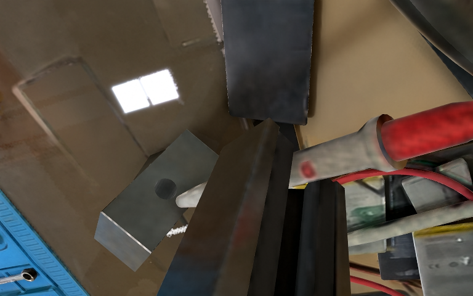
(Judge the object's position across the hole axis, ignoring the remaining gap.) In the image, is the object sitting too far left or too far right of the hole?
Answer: Right

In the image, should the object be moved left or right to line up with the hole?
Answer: Left

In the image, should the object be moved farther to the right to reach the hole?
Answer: No

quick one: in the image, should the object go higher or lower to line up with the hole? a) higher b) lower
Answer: a

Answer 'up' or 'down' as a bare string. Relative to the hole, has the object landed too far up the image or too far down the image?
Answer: down

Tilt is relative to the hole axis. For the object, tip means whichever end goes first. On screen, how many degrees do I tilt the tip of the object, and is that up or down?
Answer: 10.0°, down

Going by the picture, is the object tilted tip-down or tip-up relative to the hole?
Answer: tip-up

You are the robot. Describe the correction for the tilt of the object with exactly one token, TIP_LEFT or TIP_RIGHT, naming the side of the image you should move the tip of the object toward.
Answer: TIP_RIGHT

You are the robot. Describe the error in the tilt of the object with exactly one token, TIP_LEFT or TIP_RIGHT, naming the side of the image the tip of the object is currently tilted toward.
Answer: TIP_LEFT
